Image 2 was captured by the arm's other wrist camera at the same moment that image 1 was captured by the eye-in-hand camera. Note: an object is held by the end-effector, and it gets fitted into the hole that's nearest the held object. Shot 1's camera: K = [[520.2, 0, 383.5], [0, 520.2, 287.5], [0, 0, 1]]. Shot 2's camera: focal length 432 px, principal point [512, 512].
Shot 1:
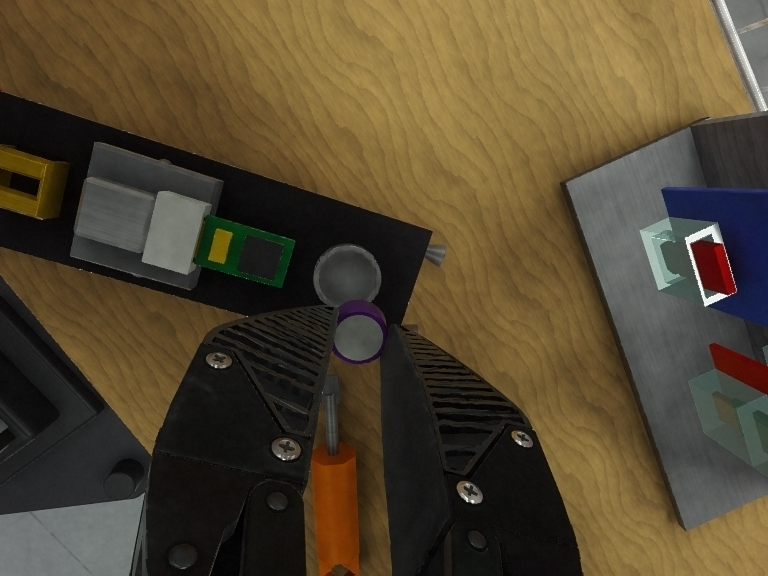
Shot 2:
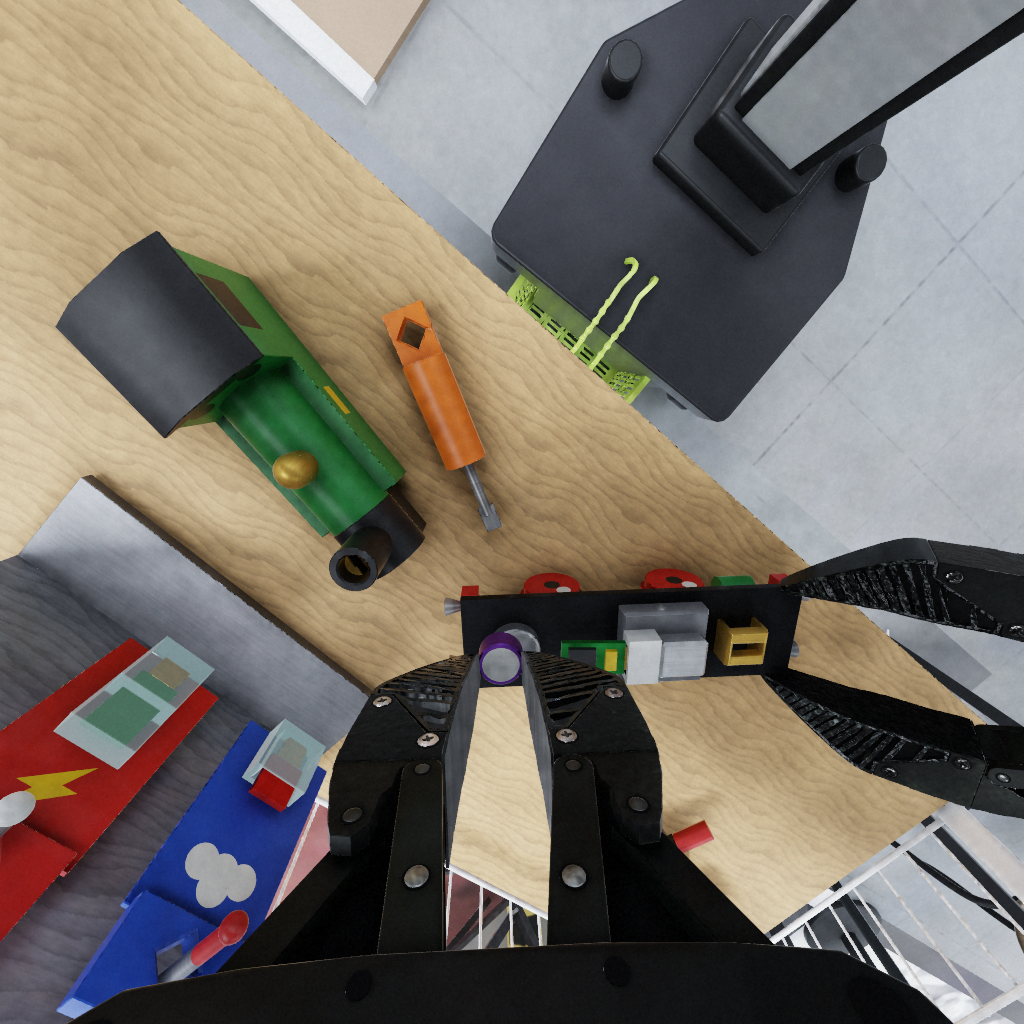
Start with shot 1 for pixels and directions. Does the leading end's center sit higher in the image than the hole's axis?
No
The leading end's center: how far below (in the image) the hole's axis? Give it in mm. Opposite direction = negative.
12.3
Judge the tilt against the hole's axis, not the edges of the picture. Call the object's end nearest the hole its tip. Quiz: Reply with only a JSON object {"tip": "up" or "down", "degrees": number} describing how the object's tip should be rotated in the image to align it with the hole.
{"tip": "down", "degrees": 5}
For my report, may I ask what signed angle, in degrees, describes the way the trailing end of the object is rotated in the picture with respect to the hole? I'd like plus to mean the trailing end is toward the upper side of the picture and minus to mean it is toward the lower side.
-5°
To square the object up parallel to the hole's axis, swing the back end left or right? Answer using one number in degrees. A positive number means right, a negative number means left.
1
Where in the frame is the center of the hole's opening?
[347, 279]
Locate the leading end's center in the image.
[357, 326]
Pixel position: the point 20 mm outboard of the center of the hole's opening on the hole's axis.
[349, 291]
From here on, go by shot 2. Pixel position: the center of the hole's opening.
[515, 651]
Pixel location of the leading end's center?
[500, 651]
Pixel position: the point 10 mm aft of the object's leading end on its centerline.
[500, 665]
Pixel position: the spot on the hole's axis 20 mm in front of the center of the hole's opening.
[517, 681]
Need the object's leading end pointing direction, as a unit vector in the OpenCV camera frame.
[-0.03, -0.22, 0.98]
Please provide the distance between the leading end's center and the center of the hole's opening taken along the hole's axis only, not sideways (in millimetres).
14.6 mm
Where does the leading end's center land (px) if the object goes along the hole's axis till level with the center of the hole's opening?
[500, 631]
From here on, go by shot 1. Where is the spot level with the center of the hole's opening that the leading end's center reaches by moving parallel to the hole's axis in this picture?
[355, 314]
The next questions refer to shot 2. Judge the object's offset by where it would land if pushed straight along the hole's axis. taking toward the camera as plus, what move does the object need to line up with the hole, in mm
-11.0 mm
